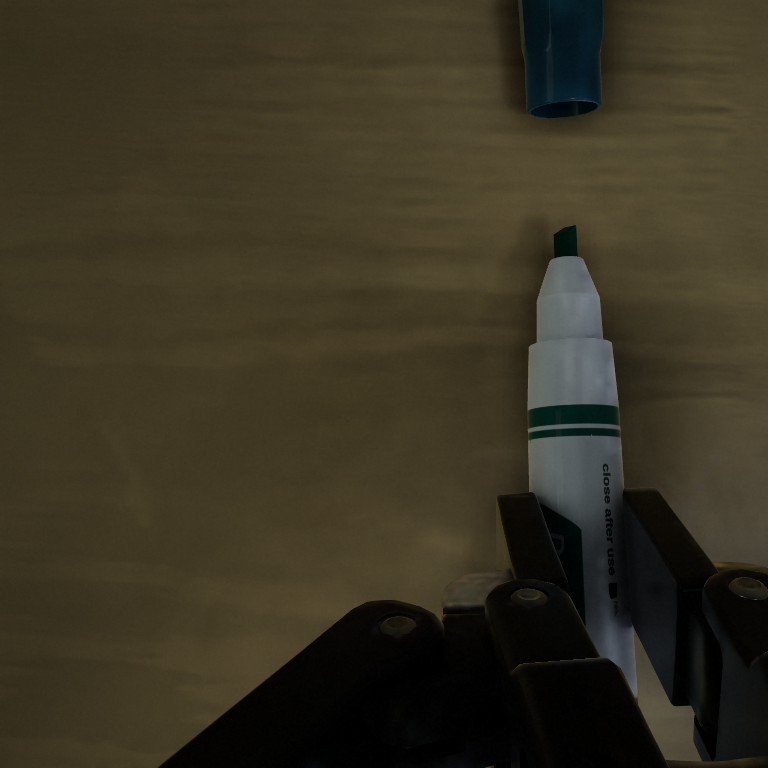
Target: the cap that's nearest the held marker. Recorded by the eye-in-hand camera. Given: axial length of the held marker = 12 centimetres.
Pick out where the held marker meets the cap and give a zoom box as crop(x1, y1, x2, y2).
crop(400, 40, 760, 400)
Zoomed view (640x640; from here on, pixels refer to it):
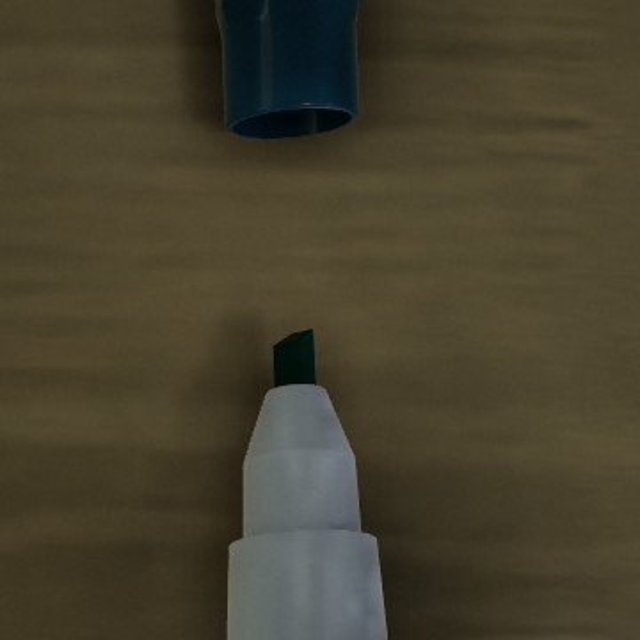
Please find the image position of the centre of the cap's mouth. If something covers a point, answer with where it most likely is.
[291, 123]
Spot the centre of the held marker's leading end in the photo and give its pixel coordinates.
[296, 328]
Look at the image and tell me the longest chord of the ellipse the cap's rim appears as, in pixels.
120 px
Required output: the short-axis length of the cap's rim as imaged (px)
27 px
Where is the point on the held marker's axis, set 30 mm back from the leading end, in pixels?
[307, 594]
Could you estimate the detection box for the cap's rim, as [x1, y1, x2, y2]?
[232, 108, 351, 137]
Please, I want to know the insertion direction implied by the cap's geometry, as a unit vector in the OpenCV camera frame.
[-0.05, -1.00, -0.06]
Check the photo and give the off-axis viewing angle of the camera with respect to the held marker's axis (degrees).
72°
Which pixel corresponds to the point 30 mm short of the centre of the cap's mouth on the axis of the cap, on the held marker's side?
[301, 395]
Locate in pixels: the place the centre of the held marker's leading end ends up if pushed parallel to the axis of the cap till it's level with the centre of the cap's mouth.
[288, 120]
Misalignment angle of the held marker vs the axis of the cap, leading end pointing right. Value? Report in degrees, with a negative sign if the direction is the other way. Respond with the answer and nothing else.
0
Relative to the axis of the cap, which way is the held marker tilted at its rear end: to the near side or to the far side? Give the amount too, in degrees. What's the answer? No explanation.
near side, 12°
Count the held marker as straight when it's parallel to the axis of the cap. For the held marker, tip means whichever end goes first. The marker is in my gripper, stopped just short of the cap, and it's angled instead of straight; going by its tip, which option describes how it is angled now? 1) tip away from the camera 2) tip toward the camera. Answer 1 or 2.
1
